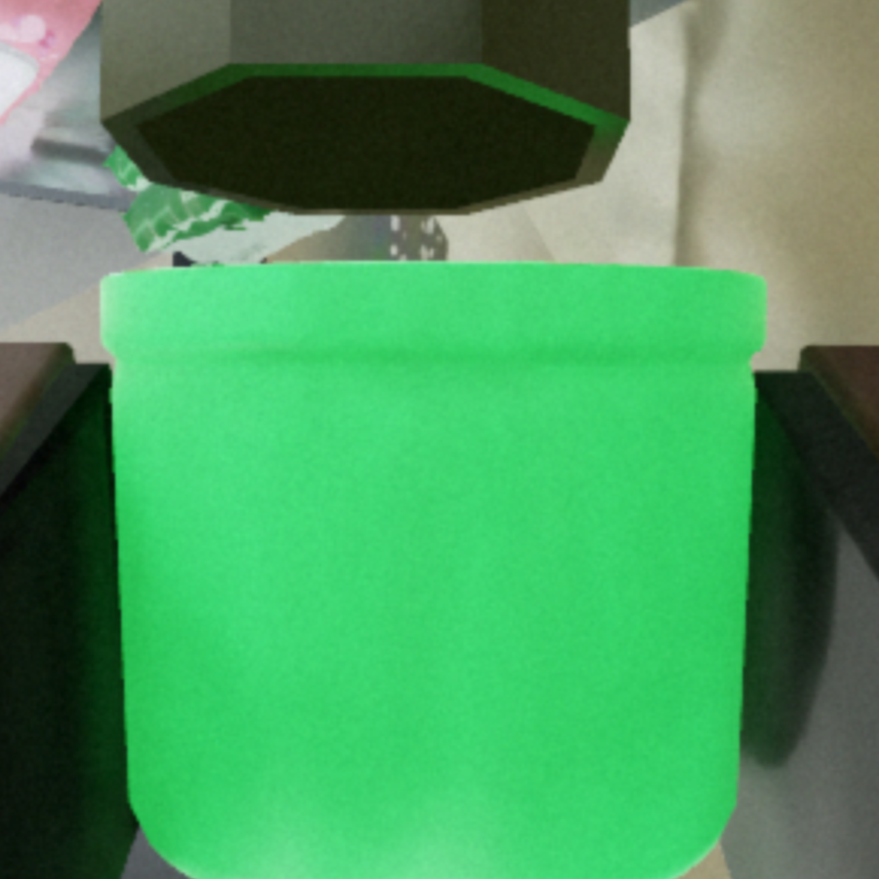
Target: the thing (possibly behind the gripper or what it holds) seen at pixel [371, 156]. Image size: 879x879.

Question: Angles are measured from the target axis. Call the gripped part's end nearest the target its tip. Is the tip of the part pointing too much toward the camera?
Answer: Yes
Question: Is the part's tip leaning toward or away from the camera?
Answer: It's leaning toward the camera.
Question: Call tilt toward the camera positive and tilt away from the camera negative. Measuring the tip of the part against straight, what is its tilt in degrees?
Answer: +8°
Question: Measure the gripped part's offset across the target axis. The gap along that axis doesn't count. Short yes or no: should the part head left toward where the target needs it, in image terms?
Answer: Yes
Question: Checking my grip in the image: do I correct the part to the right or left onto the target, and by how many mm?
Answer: Left, 2.9 mm
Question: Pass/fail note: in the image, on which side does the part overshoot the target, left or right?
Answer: Right
